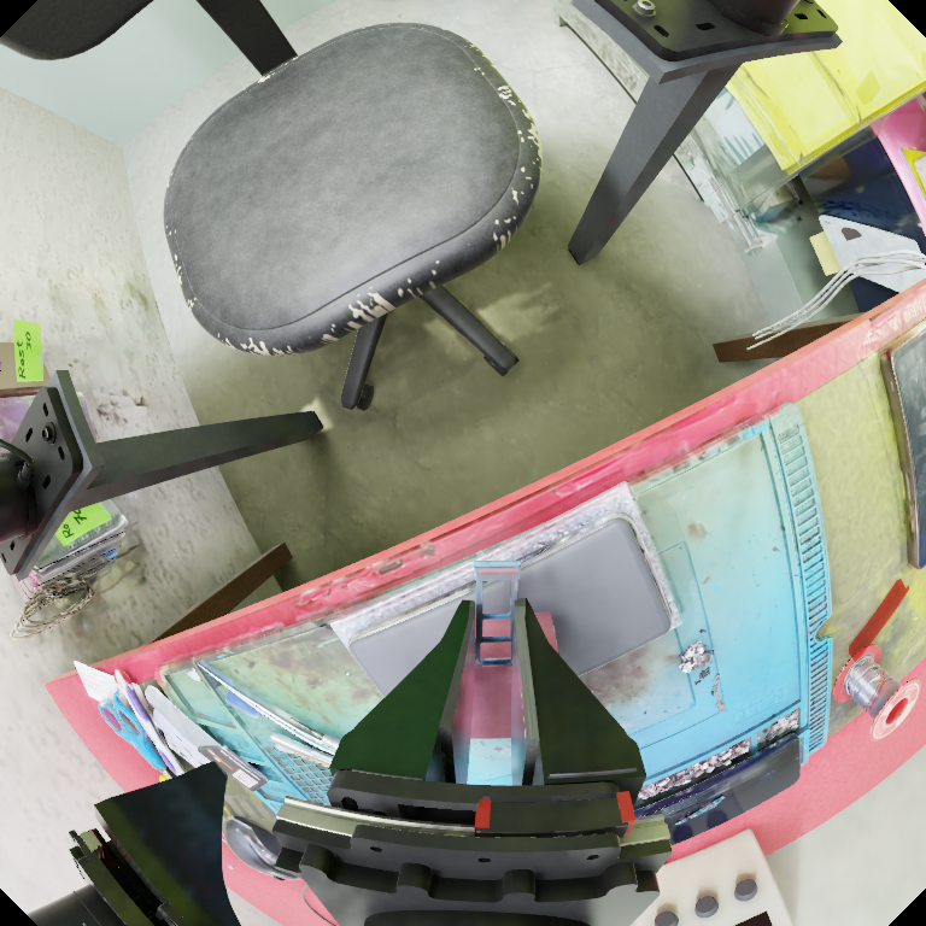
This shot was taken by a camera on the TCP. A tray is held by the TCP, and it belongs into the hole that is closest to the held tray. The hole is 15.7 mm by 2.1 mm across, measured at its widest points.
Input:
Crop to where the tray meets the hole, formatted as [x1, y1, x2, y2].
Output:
[390, 500, 580, 690]
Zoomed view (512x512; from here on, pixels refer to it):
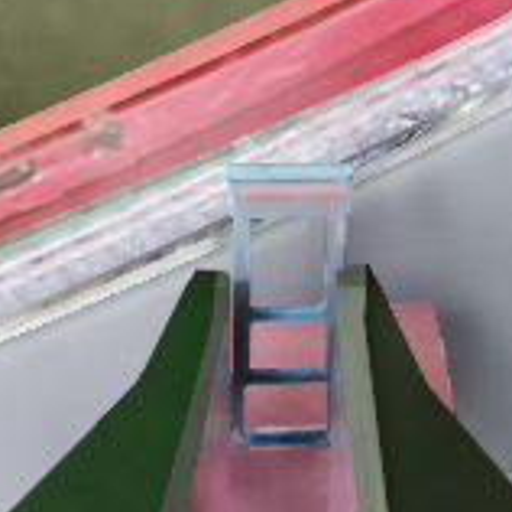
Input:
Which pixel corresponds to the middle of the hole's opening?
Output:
[296, 429]
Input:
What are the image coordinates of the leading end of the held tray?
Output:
[283, 444]
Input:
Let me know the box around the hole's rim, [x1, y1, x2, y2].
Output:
[242, 423, 350, 435]
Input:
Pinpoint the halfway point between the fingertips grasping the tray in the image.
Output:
[286, 347]
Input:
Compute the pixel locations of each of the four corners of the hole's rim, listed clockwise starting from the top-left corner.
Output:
[243, 427], [350, 423], [350, 431], [242, 435]
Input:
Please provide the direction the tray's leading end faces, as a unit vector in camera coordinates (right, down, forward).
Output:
[0.01, 0.99, 0.11]
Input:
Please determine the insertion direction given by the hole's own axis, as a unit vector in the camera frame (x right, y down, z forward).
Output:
[0.07, 0.98, 0.16]
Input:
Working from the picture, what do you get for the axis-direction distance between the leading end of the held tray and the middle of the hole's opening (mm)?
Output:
3 mm
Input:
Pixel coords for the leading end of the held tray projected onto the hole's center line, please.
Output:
[295, 414]
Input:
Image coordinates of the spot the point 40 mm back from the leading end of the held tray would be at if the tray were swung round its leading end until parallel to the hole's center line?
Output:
[269, 187]
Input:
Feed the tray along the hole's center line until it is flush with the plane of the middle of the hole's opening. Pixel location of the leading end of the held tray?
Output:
[284, 460]
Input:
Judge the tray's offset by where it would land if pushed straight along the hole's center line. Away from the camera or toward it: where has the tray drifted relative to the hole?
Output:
Toward it
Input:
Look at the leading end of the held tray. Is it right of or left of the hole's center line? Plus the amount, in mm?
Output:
Left, 2 mm
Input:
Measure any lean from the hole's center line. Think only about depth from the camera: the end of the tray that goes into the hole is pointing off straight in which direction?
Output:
Toward the camera
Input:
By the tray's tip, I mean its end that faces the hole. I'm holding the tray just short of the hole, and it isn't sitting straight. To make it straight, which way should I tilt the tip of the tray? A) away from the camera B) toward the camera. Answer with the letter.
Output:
A
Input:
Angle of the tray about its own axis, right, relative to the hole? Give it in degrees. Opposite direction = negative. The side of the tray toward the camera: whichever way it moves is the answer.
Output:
3
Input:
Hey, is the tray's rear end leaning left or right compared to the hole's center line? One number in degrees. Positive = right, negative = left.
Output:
4
